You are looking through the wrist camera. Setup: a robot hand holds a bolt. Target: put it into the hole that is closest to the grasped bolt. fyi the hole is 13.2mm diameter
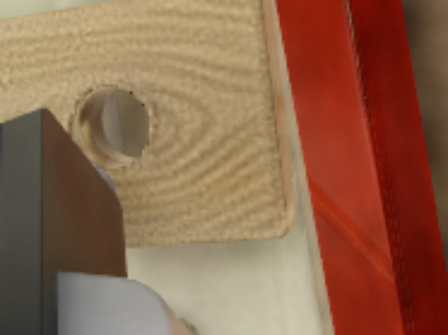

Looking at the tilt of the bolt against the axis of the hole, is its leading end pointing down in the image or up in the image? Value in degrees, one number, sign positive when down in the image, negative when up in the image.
6
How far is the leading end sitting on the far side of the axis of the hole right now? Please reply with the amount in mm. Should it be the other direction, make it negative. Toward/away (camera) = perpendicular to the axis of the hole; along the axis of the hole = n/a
4.9
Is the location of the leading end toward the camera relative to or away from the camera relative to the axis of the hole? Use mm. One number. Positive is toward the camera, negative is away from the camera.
-4.9
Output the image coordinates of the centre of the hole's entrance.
[109, 127]
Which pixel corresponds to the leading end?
[92, 192]
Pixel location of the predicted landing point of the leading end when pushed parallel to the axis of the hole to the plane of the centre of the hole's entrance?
[99, 189]
